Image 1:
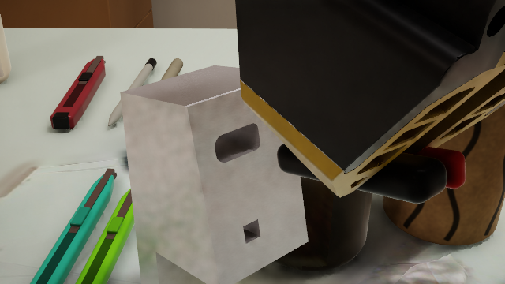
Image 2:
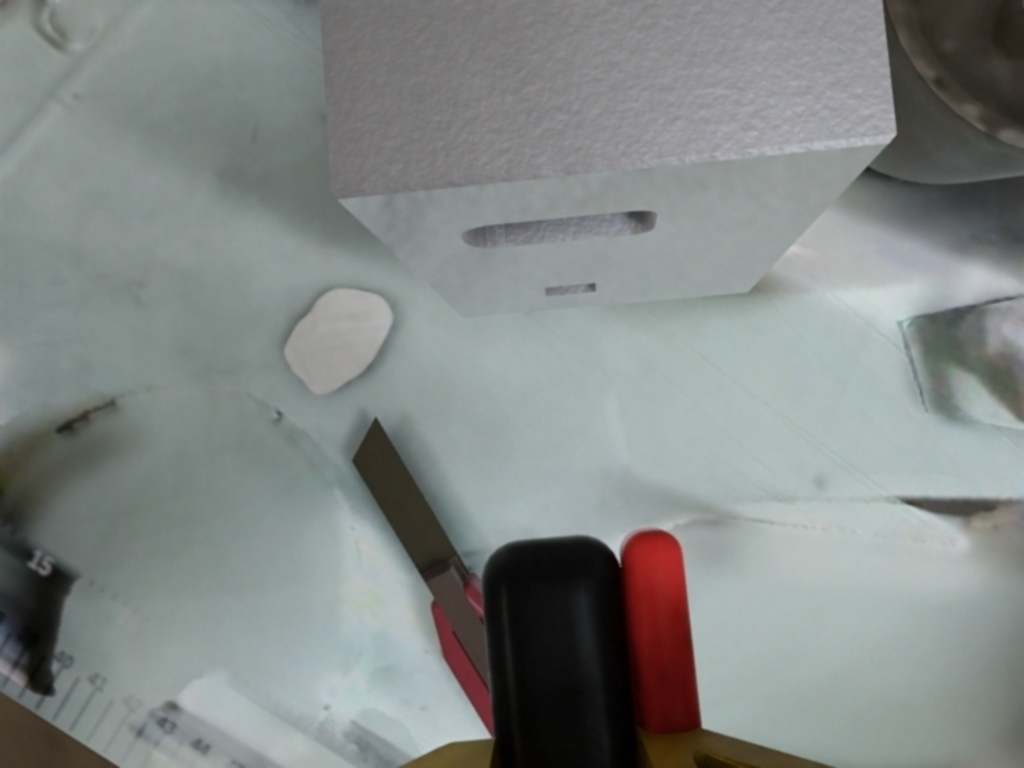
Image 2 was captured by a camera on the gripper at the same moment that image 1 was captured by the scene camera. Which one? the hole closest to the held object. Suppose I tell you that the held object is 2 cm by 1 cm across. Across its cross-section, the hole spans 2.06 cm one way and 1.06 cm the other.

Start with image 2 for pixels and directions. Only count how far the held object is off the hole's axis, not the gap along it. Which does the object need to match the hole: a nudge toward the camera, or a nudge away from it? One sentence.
It needs a nudge away from the camera.
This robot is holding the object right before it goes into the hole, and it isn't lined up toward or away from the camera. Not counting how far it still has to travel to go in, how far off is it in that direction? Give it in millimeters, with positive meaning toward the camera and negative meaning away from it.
+3.1 mm
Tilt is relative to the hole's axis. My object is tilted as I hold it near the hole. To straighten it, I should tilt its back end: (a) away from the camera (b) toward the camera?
a
